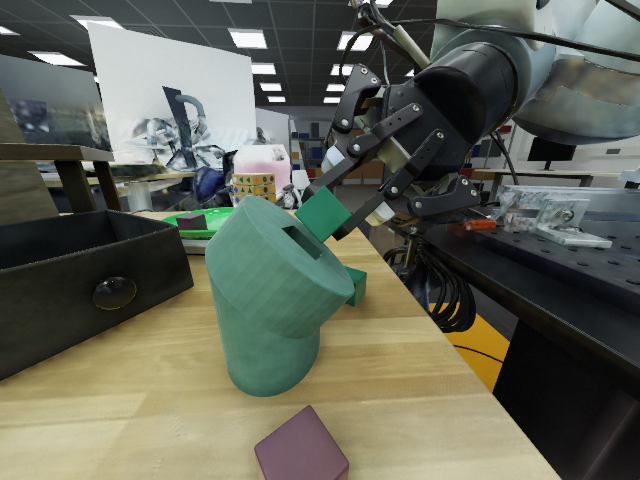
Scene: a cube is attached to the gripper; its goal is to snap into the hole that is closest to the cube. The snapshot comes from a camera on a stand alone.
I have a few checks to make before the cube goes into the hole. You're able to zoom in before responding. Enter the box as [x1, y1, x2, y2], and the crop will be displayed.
[240, 170, 350, 280]
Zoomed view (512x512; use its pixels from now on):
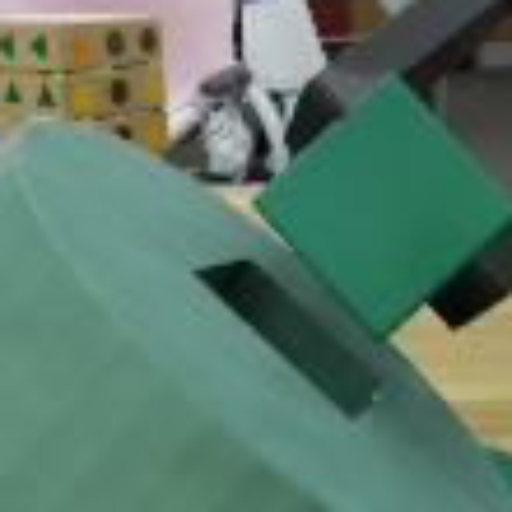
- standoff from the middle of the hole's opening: 7 mm

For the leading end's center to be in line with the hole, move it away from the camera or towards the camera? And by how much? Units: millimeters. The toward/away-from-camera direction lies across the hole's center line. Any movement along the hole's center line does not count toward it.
Hard to tell from this view: somewhere between 8 mm towards and 4 mm away. I'd look again from closer, or from another side.

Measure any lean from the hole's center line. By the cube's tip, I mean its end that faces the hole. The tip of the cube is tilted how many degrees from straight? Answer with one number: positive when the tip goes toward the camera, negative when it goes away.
+11°

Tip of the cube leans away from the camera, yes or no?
No
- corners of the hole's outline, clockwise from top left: (189, 270), (249, 257), (387, 385), (357, 426)

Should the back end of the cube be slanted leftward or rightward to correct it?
It should be slanted leftward.

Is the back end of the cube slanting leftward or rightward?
It slants rightward.

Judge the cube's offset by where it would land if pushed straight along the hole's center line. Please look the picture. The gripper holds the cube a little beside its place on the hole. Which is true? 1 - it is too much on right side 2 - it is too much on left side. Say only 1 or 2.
2

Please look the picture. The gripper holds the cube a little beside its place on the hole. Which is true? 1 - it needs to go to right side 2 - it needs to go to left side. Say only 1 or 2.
1
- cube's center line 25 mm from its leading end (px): (449, 160)
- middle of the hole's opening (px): (298, 333)
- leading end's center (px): (318, 279)
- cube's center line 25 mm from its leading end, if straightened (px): (438, 145)
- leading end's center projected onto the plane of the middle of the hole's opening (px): (284, 317)
